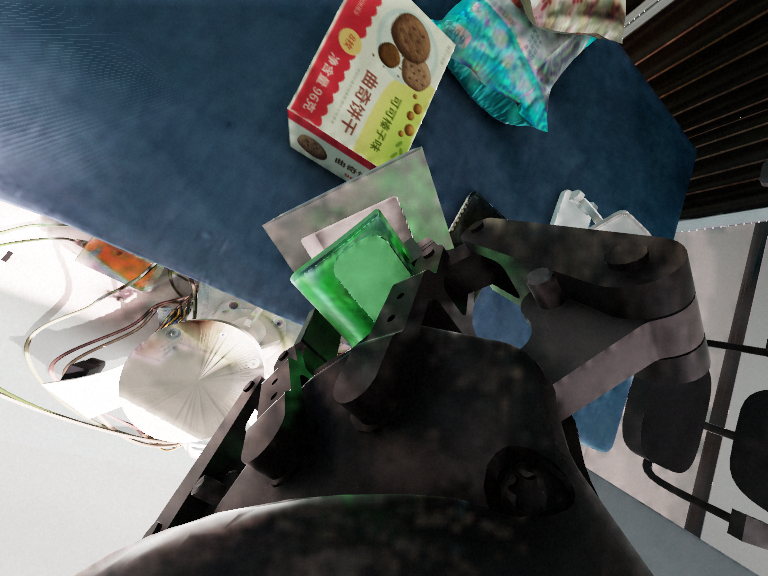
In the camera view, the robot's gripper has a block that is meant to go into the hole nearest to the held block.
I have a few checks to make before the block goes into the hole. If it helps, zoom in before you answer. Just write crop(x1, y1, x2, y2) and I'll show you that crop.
crop(240, 110, 520, 390)
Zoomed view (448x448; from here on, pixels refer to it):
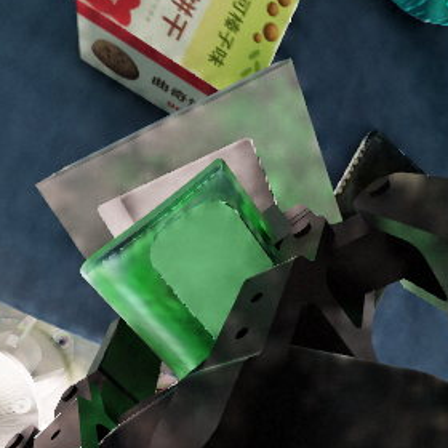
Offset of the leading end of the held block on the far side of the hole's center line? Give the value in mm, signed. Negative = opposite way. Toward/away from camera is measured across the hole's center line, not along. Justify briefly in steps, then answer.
Leading end at (208, 277), hole at (210, 252)
Gap along the axis ≈ 12.5 mm
Pushed straight in, it lands at (209, 264)
Its miss has a component of 12.0 px away from the camera
Scale that way ≈ 2.2 px/mm
Offset = 12.0 / 2.2 = 5.5 mm
So: 5.5
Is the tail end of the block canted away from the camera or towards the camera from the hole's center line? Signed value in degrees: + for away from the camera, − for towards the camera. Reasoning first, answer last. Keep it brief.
If it were straight, the block would be seen about 27° from end-on
It's seen about 20° from end-on
Its tail end leans 27 - 20 = 7° towards the camera, so its leading end points away from the camera
So: -7
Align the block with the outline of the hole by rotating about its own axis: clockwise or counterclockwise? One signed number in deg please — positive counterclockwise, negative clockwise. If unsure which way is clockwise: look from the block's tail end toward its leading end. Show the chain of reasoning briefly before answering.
Across its leading end, its midline runs from (148, 319) to (274, 231)
Matched to the hole, that would run from (139, 307) to (282, 246)
So it's rolled about 12° counterclockwise
So: -12
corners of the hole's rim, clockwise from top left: (95, 207), (250, 135), (311, 291), (179, 342)
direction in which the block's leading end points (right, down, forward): [-0.01, -0.36, 0.93]
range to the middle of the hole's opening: 16.2 cm
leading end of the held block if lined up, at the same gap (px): (209, 264)
